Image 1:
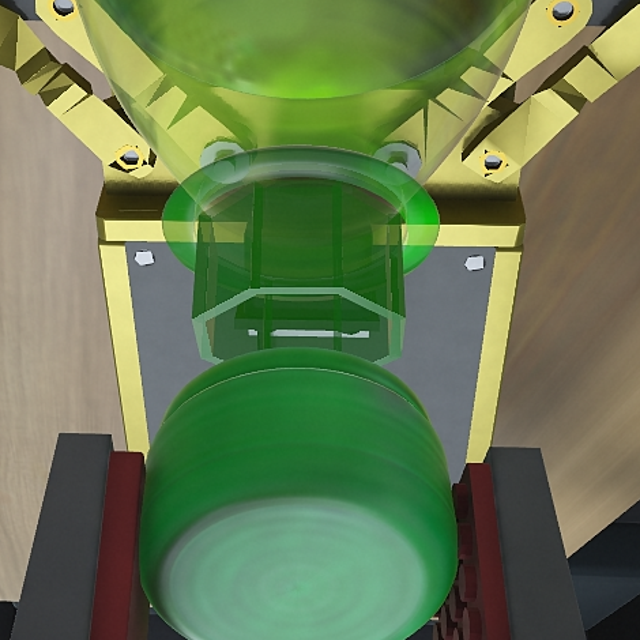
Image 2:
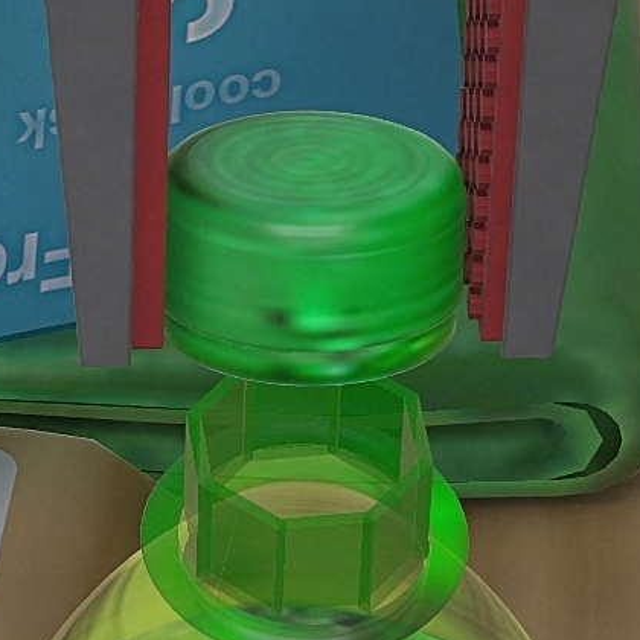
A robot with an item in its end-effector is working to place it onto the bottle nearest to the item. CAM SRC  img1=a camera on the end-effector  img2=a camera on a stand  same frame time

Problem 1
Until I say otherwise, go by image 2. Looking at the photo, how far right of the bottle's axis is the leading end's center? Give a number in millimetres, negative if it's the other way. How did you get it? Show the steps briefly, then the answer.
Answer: Leading end at (308, 325), bottle at (309, 439)
Gap along the axis ≈ 13.4 mm
Pushed straight on, it lands at (303, 422)
Its miss has a component of 6.3 px left
Scale that way ≈ 10.33 px/mm
Offset = 6.3 / 10.33 = 0.6 mm
So: -0.6

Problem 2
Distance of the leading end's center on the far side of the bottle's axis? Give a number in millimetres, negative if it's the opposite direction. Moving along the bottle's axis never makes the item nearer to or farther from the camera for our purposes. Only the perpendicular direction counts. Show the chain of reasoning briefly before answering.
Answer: Image 2: leading end at (308, 325), bottle at (309, 439)
Image 1: leading end at (295, 446), bottle at (299, 338)
Let g be the gap along the axis, d the offset away from image 2's camera, and s the offset to the right in image 2
s ≈ -0.6 mm
In image 2 it looks 10.8 mm out along the axis: 0.69 g + 0.73 d = 10.8
In image 1 it looks 11.0 mm out along the axis: 0.89 g - 0.45 d + 0.07 s = 11.0
Solving: g = 13.5 mm, d = 2.1 mm
So: 2.1

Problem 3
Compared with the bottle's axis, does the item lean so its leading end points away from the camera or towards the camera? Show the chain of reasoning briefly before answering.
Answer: If it were straight, the item would be seen about 44° from end-on
It's seen about 66° from end-on
Its tail end leans 66 - 44 = 22° away from the camera, so its leading end points towards the camera
So: Towards

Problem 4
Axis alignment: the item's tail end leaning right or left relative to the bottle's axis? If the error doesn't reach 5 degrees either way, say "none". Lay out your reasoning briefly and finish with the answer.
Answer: Leading end at (308, 325)
10 mm back along its center line: (309, 229)
If it were straight, that would be at (311, 251)
The difference has a component of 3.6 px left
At about 10.61 px/mm, that's 3.6 / 10.61 = 0.3 mm
Its tail end leans asin(0.3 / 10) = 2° that way, so its leading end points right
So: none
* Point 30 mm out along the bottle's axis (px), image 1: (297, 618)
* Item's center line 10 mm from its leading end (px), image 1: (296, 525)
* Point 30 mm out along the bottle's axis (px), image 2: (319, 218)
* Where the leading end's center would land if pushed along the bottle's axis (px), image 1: (296, 329)

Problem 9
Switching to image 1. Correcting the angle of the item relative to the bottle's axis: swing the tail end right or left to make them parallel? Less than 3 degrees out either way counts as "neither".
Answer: neither

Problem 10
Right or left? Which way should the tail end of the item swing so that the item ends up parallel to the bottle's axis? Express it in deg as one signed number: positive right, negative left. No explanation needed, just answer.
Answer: -1
